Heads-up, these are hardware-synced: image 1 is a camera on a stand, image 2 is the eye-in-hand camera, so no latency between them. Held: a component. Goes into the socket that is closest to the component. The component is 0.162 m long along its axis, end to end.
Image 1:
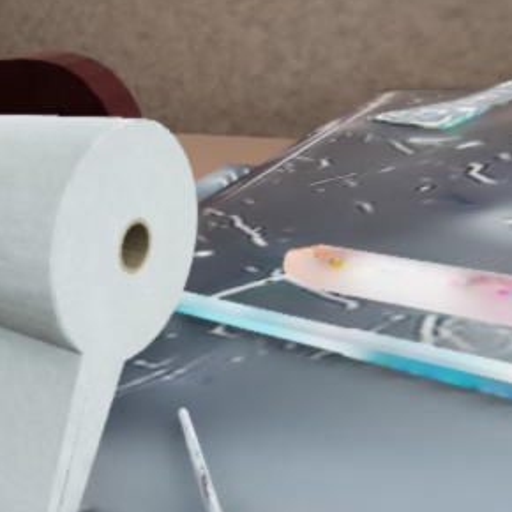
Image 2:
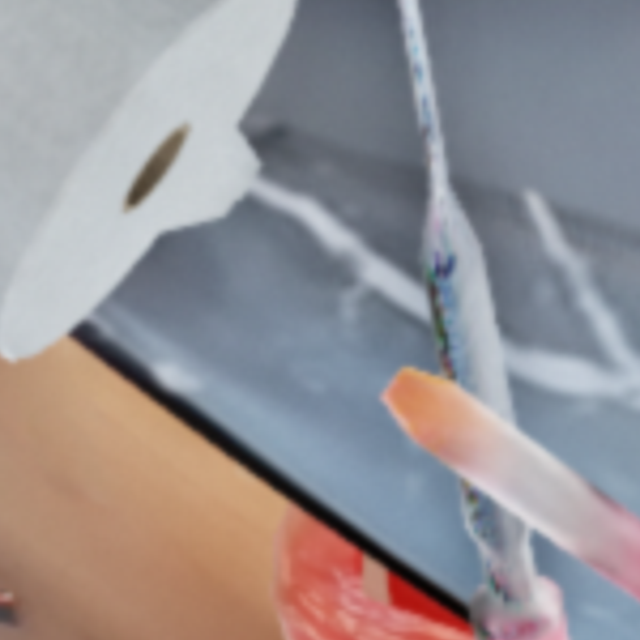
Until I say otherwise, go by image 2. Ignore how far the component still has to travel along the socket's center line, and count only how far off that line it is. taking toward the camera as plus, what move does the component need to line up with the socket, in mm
-2 mm

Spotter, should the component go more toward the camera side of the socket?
No

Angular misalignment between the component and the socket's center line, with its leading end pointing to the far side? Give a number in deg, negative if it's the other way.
0

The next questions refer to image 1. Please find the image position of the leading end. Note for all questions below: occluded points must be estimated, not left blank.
(288, 261)

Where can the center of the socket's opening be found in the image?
(135, 246)

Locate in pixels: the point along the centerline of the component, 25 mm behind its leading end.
(452, 290)

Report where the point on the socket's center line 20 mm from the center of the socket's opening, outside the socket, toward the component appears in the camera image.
(220, 262)

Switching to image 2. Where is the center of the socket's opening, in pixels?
(156, 168)

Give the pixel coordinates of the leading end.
(393, 381)

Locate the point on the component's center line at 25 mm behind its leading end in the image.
(582, 519)

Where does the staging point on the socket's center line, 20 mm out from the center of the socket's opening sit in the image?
(304, 277)

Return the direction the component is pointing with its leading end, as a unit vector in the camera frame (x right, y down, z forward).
[-0.80, -0.60, 0.01]

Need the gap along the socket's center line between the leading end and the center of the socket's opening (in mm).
34 mm

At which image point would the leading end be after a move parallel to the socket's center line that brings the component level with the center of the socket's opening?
(134, 192)

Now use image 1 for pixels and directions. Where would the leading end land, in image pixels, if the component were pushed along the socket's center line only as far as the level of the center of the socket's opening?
(129, 233)
